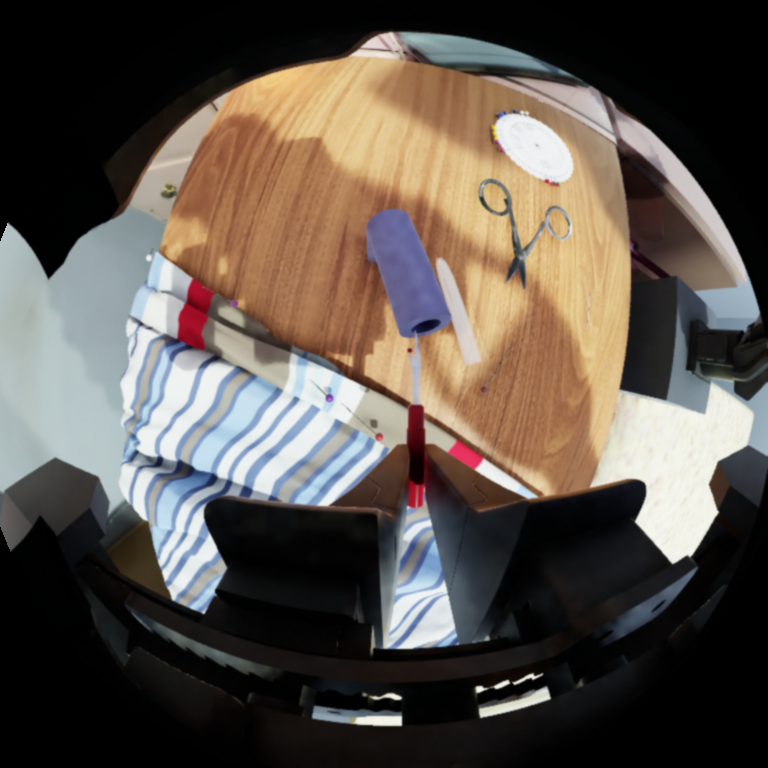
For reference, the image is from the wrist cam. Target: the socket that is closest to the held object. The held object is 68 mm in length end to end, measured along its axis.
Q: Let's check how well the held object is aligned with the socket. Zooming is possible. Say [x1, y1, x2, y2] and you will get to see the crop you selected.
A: [340, 290, 460, 410]
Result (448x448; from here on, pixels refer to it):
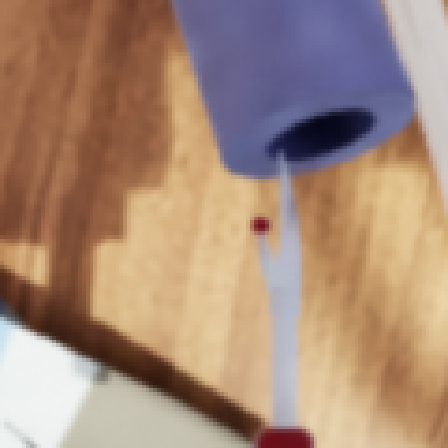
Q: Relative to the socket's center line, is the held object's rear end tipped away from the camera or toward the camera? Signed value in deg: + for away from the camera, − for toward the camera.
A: 8
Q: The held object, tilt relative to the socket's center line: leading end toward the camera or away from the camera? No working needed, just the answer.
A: toward
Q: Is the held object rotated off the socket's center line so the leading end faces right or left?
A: right
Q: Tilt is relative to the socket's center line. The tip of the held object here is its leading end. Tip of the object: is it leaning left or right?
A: Right.
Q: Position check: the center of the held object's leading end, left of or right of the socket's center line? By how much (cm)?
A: left, 0.4 cm
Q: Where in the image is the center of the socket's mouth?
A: (320, 136)
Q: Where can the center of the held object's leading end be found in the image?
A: (282, 152)
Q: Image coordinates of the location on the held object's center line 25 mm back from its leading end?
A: (285, 400)
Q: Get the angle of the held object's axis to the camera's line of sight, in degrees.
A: 79°
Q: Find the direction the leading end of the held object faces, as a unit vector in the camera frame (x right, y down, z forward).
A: [-0.01, -1.00, 0.01]
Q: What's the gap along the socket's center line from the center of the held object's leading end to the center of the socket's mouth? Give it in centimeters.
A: 0.1 cm
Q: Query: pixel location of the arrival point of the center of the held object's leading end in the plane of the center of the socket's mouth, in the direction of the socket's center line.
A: (279, 145)
